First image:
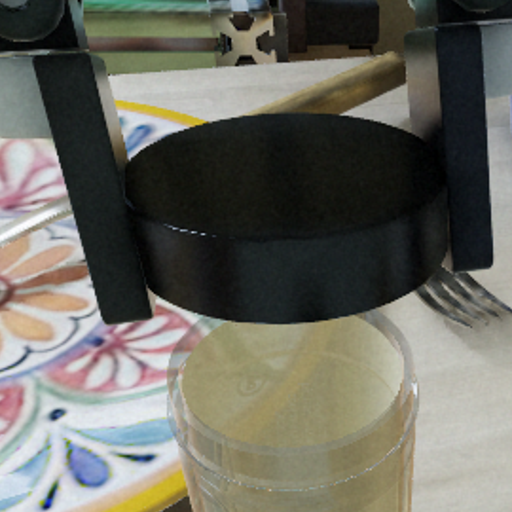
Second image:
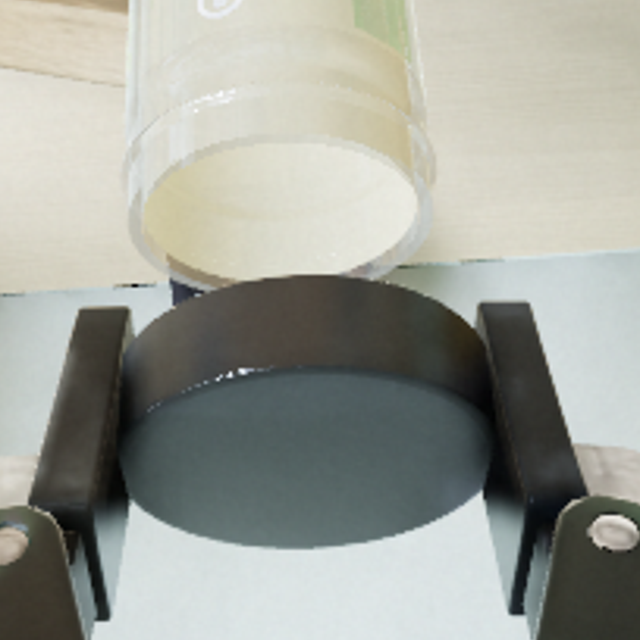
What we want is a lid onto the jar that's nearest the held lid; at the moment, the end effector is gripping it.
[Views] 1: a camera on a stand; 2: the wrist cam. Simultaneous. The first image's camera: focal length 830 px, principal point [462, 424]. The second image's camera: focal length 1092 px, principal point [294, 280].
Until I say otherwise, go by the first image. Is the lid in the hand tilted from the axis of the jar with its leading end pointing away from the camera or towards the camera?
towards
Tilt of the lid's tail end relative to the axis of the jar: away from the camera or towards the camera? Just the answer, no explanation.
away
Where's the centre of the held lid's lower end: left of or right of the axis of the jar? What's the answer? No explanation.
right
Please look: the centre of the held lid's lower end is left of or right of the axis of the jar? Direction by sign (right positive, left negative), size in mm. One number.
2.0
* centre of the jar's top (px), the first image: [293, 364]
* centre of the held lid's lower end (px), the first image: [294, 242]
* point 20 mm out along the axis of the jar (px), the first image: [285, 277]
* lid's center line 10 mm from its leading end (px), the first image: [288, 184]
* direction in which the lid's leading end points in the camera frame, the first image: [-0.03, 0.77, 0.63]
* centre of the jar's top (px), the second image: [281, 226]
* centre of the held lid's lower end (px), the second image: [303, 386]
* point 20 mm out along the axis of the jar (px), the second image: [287, 346]
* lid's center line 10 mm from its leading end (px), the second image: [306, 451]
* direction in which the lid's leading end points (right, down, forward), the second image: [-0.03, -0.79, 0.61]
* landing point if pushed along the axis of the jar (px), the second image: [294, 224]
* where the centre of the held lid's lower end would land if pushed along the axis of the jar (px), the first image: [303, 361]
